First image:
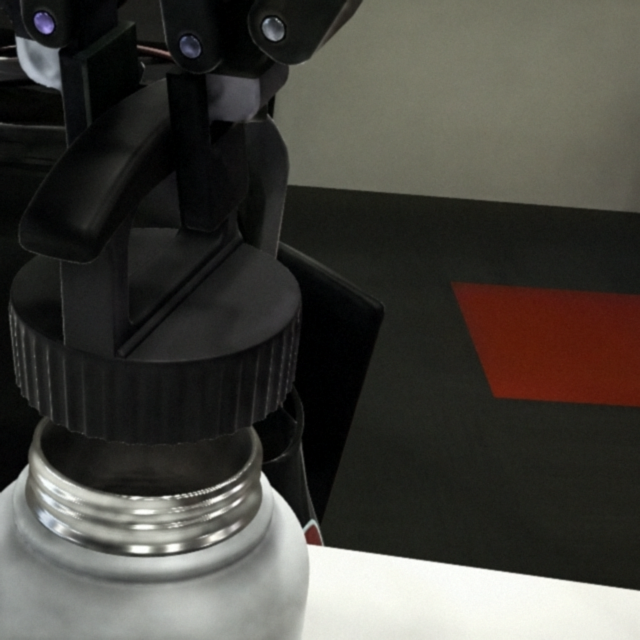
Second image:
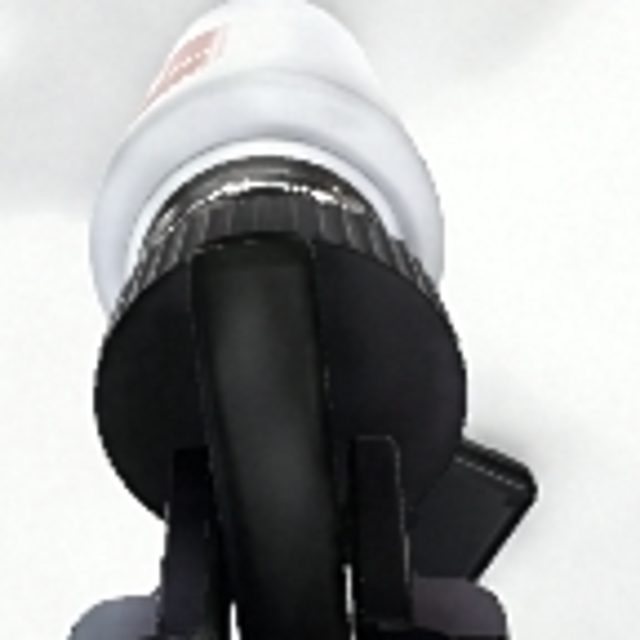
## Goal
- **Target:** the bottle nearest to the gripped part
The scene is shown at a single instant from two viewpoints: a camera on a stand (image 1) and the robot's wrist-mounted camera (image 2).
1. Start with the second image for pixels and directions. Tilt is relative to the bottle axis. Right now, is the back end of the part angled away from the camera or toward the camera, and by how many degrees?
Away from the camera, 4 degrees
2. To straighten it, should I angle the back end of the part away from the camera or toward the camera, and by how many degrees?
Toward the camera, 4 degrees
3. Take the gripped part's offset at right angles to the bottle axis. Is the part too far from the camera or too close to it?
Too far from the camera, by 1.2 mm.
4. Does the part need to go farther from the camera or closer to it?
Closer to the camera, by 1.2 mm.
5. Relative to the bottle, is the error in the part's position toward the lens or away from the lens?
Away from the lens
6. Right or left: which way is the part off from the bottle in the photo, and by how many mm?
Right, 2.5 mm
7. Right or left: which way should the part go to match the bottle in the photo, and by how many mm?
Left, 2.5 mm
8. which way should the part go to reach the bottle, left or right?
left
